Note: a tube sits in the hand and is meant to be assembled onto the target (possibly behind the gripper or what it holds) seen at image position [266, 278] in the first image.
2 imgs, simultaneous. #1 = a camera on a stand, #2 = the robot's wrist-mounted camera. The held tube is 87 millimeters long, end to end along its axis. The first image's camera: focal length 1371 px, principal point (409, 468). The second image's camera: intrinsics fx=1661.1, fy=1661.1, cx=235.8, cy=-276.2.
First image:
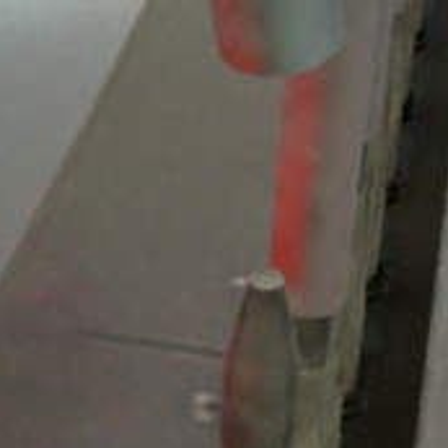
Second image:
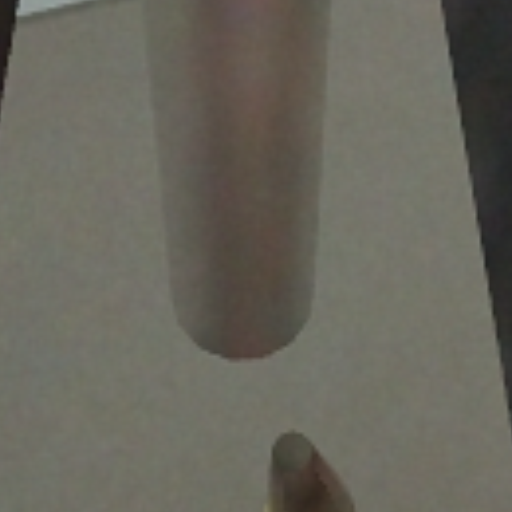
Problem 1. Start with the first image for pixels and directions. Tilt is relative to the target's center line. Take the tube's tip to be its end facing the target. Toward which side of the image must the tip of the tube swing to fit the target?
Left

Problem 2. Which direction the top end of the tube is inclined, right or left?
It is inclined to the left.

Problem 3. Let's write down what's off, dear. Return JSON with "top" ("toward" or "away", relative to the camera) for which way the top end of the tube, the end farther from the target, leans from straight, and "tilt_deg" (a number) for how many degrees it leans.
{"top": "toward", "tilt_deg": 6}
